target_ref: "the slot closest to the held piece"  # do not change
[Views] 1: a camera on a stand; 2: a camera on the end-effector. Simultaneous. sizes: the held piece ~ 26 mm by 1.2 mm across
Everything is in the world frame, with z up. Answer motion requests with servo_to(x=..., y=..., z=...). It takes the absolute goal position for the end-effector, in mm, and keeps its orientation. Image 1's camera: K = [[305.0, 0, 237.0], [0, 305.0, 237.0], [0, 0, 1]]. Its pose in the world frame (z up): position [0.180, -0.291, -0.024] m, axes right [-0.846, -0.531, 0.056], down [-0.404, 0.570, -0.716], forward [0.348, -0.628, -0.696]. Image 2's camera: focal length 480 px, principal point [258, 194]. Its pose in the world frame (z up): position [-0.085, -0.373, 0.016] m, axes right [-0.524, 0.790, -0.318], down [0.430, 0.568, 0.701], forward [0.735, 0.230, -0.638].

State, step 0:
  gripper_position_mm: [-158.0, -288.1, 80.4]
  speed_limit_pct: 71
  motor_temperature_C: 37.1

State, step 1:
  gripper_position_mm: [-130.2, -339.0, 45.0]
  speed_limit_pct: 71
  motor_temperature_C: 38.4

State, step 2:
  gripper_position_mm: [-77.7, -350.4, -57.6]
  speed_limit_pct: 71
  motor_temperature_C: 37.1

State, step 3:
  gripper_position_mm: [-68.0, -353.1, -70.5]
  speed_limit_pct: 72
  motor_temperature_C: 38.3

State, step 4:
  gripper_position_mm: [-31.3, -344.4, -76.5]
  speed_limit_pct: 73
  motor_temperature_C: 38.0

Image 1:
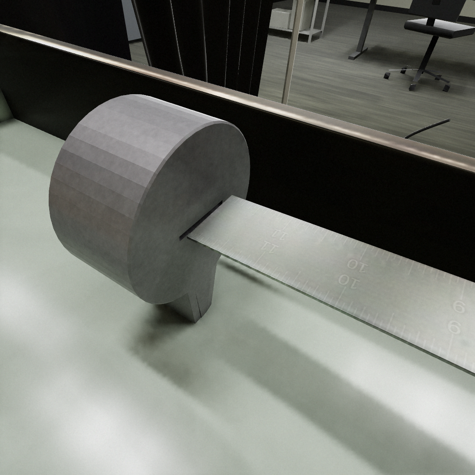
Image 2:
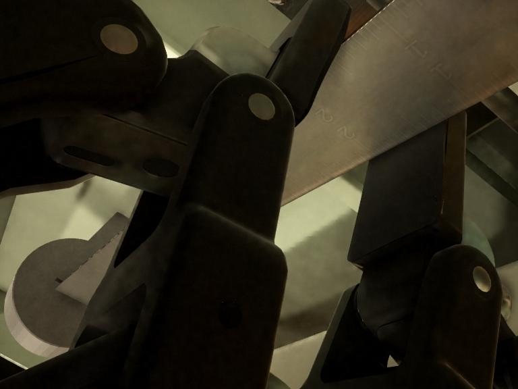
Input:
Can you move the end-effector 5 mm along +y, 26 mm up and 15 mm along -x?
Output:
servo_to(x=-46.3, y=-339.4, z=-50.5)

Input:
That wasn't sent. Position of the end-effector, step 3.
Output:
[-68.0, -353.1, -70.5]

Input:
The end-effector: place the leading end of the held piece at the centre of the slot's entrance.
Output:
servo_to(x=-25.9, y=-346.6, z=-82.7)
